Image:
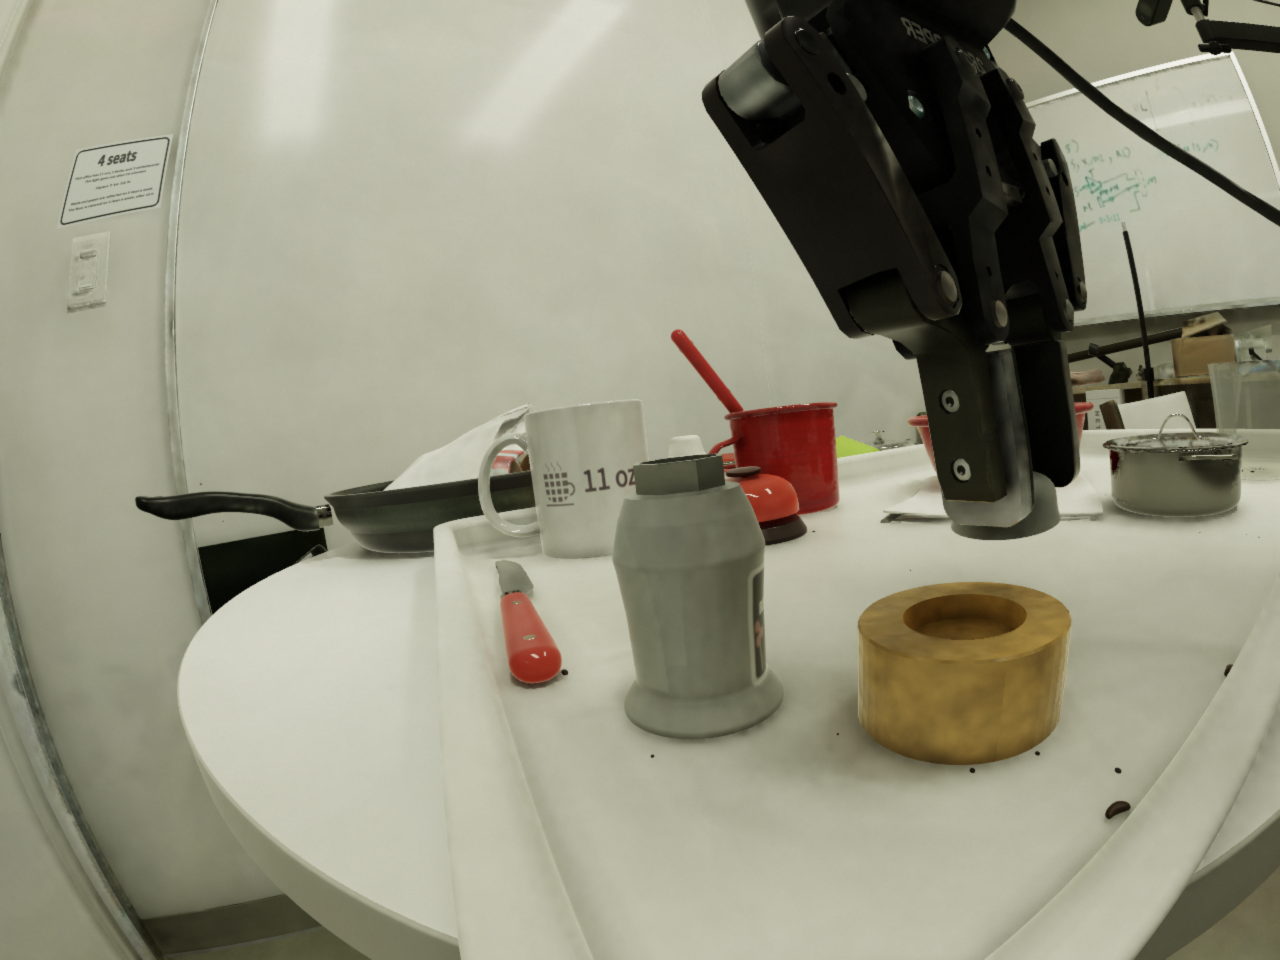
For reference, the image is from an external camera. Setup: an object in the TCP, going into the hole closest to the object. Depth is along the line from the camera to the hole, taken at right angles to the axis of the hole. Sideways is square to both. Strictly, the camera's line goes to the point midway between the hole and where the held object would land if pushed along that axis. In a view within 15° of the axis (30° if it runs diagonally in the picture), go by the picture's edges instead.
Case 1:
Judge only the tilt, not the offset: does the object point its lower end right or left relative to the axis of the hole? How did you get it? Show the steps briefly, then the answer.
Lower end at x=1005, y=520
10 mm back along its center line: x=1002, y=482
If it were straight, that would be at x=1004, y=481
The difference has a component of 1.7 px left
At about 3.74 px/mm, that's 1.7 / 3.74 = 0.5 mm
Its back end leans asin(0.5 / 10) = 3° that way, so its lower end points right
Final answer: Right
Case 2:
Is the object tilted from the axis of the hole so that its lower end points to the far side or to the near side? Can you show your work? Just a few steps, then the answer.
Lower end at x=1005, y=520
10 mm back along its center line: x=1002, y=482
If it were straight, that would be at x=1004, y=481
The difference has a component of 0.5 px to the near side
At about 0.59 px/mm, that's 0.5 / 0.59 = 0.8 mm
Its back end leans asin(0.8 / 10) = 5° that way, so its lower end points to the far side
Final answer: Far side
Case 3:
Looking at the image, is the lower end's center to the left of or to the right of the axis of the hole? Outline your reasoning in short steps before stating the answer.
Lower end at x=1005, y=520, hole at x=964, y=614
Gap along the axis ≈ 18.7 mm
Pushed straight in, it lands at x=1005, y=591
Its miss has a component of 39.8 px right
Scale that way ≈ 3.8 px/mm
Offset = 39.8 / 3.8 = 10.5 mm
Final answer: Right
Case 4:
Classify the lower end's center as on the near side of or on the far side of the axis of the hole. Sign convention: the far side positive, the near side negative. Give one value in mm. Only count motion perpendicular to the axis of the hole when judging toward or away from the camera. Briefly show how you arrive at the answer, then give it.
Lower end at x=1005, y=520, hole at x=964, y=614
Gap along the axis ≈ 18.7 mm
Pushed straight in, it lands at x=1005, y=591
Its miss has a component of 23.0 px to the far side
Scale that way ≈ 1.33 px/mm
Offset = 23.0 / 1.33 = 17.3 mm
Final answer: 17.3
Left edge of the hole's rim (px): x=903, y=614
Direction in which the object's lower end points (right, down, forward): [0.21, 0.97, 0.13]
